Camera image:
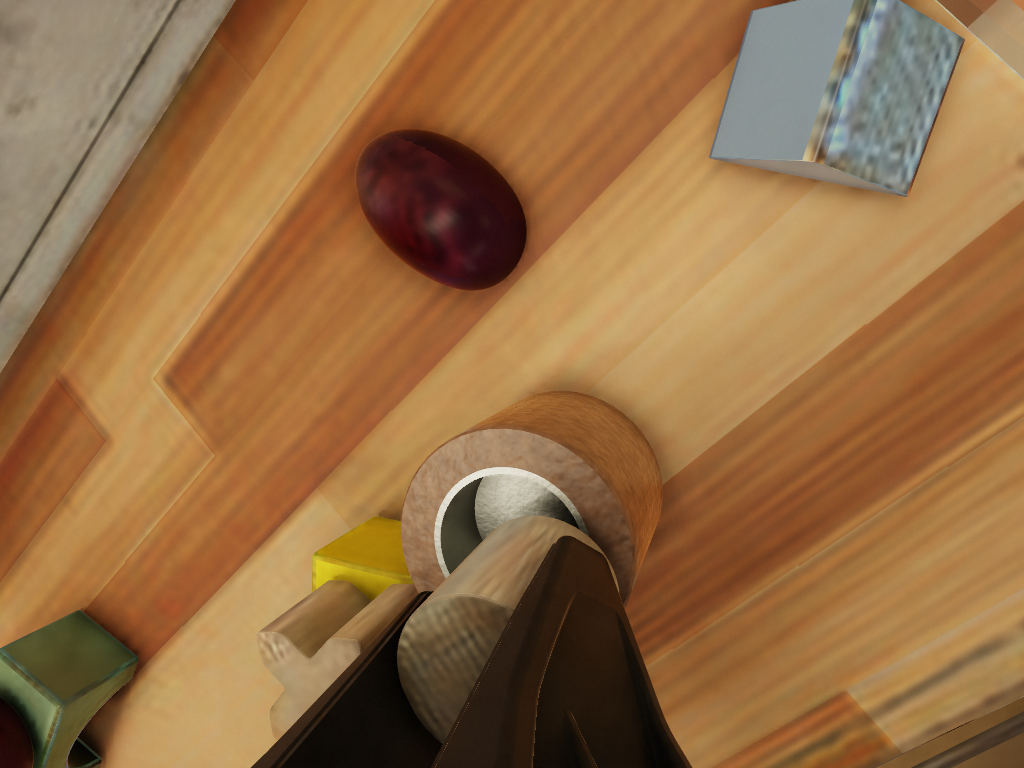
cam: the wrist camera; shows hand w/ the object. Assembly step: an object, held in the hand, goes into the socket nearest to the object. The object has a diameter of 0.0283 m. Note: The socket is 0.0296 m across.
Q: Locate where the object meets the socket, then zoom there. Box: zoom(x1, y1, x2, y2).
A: zoom(340, 370, 730, 760)
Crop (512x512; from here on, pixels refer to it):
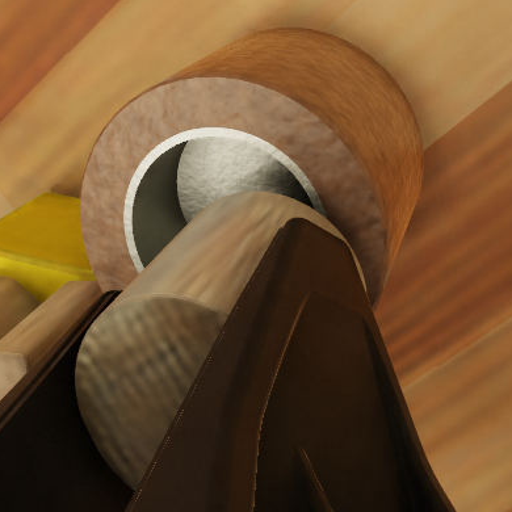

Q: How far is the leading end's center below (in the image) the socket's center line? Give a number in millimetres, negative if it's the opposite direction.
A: 5.0

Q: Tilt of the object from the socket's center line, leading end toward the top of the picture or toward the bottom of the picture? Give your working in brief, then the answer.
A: Leading end at x=269, y=283
10 mm back along its center line: x=245, y=320
If it were straight, that would be at x=247, y=316
The difference has a component of 3.7 px toward the bottom of the picture
At about 7.07 px/mm, that's 3.7 / 7.07 = 0.5 mm
Its back end leans asin(0.5 / 10) = 3° that way, so its leading end points toward the top of the picture
Answer: up

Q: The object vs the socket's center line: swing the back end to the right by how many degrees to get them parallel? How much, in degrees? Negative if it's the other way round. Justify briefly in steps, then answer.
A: Leading end at x=269, y=283
10 mm back along its center line: x=245, y=320
If it were straight, that would be at x=247, y=316
The difference has a component of 2.4 px to the left
At about 7.33 px/mm, that's 2.4 / 7.33 = 0.3 mm
Its back end leans asin(0.3 / 10) = 2° that way, so its leading end points to the right
Answer: 2
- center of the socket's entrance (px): x=223, y=233
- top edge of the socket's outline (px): x=223, y=136
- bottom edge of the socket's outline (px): x=223, y=327
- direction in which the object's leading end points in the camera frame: [0.36, -0.20, 0.91]
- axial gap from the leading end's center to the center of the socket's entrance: 3.2 mm
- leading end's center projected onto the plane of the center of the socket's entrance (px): x=275, y=274
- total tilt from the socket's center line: 4 degrees
